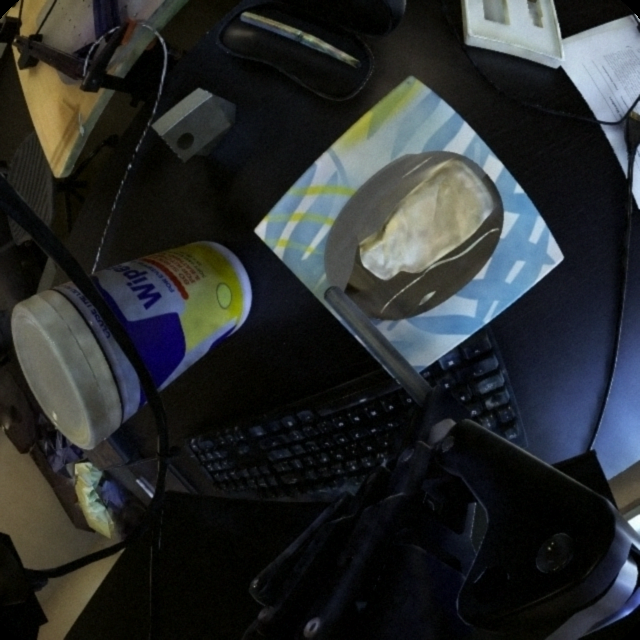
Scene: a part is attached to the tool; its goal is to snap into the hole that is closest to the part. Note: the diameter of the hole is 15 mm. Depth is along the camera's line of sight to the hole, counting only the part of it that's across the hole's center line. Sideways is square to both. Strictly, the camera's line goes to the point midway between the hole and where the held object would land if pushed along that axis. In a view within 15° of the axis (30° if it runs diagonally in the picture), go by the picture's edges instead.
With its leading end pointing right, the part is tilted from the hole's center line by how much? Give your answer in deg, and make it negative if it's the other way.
0
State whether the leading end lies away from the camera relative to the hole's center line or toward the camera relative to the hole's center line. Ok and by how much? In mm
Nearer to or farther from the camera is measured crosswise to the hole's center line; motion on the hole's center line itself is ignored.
away, 3.3 mm
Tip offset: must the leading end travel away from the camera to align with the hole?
no
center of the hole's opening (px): (185, 141)
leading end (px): (328, 290)
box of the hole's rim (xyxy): [176, 132, 194, 149]
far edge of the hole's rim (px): (190, 146)
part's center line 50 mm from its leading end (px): (400, 368)
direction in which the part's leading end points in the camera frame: [-0.62, -0.71, 0.32]
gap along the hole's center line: 174.3 mm
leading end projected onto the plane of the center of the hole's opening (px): (185, 145)
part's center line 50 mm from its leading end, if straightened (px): (400, 367)
